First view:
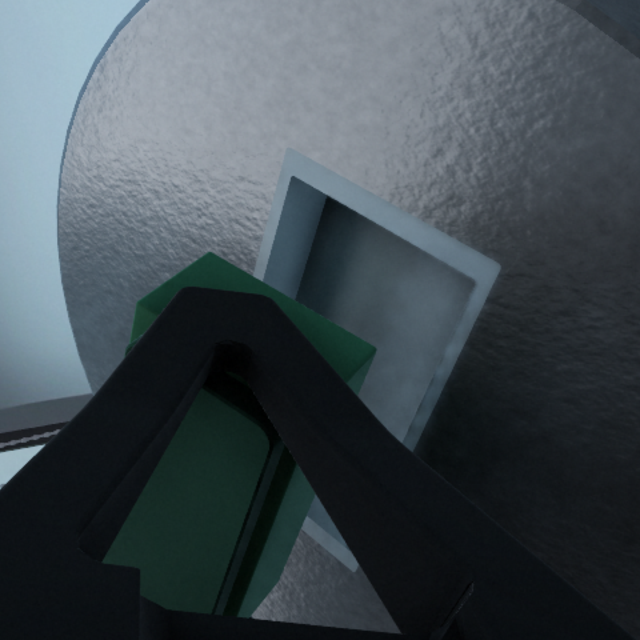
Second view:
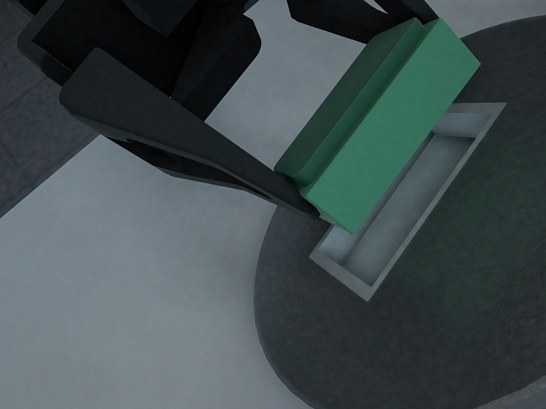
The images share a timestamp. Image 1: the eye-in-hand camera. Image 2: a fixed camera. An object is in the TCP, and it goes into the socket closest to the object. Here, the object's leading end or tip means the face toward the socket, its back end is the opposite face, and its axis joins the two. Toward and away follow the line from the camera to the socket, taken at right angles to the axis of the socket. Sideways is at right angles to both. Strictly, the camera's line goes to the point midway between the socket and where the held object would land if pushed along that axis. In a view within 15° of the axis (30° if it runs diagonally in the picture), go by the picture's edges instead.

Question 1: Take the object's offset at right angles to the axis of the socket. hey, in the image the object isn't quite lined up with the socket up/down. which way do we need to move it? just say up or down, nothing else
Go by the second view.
down

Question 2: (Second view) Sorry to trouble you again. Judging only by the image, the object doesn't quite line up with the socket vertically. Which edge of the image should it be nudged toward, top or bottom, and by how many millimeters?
Bottom, 8 mm

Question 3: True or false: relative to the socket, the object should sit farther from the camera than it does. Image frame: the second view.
True

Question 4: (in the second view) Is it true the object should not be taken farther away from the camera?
No

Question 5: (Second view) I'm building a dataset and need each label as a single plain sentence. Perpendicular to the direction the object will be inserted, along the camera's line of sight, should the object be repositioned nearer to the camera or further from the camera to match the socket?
It should be repositioned further from the camera.

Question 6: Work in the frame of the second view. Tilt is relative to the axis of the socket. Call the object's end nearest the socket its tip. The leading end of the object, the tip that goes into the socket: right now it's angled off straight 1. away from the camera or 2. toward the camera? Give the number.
2
